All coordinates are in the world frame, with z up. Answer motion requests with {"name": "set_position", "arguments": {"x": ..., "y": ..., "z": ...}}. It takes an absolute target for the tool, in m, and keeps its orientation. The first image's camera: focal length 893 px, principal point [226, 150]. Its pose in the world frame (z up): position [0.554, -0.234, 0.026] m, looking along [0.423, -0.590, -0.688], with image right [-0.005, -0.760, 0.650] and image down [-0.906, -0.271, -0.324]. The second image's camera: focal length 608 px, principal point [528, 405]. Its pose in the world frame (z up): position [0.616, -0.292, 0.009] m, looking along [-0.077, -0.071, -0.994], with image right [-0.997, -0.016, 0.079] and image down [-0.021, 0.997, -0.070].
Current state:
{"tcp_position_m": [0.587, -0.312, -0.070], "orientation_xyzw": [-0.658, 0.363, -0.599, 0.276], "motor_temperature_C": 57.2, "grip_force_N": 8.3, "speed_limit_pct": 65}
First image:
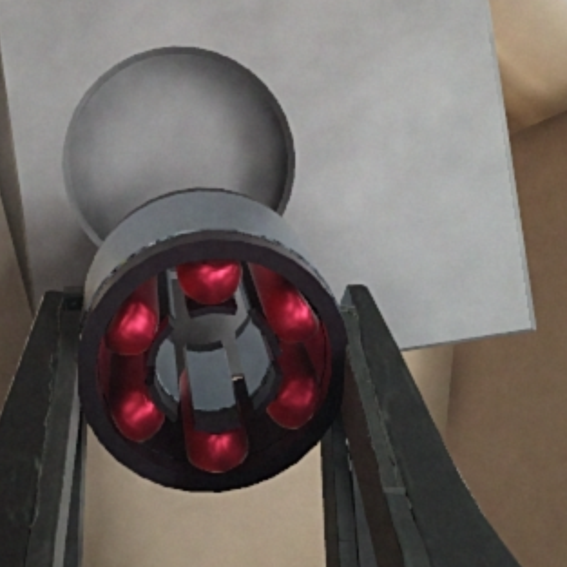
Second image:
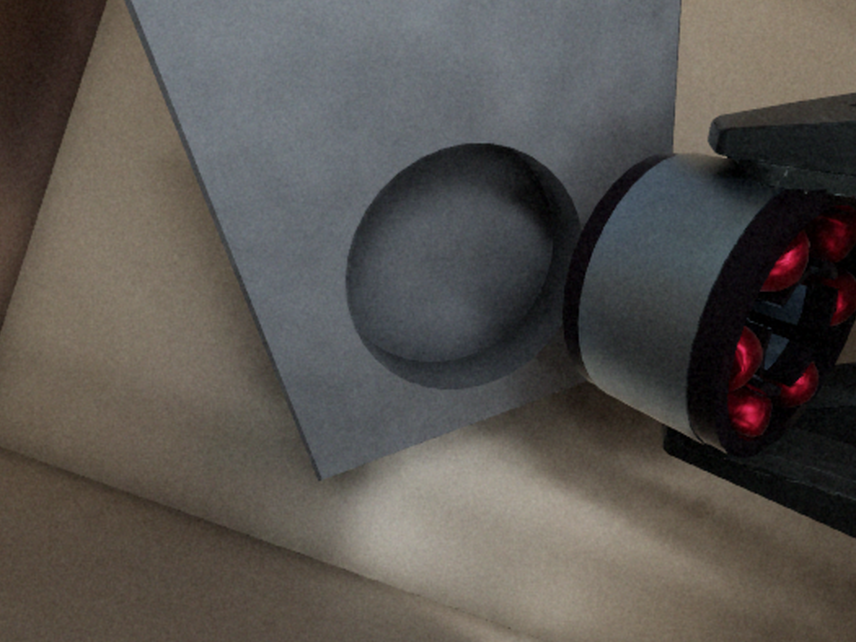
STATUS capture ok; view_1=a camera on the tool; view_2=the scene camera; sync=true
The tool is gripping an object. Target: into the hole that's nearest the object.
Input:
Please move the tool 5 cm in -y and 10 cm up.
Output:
{"name": "set_position", "arguments": {"x": 0.587, "y": -0.362, "z": 0.030}}
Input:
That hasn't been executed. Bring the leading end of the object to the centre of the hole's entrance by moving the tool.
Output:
{"name": "set_position", "arguments": {"x": 0.613, "y": -0.313, "z": -0.078}}
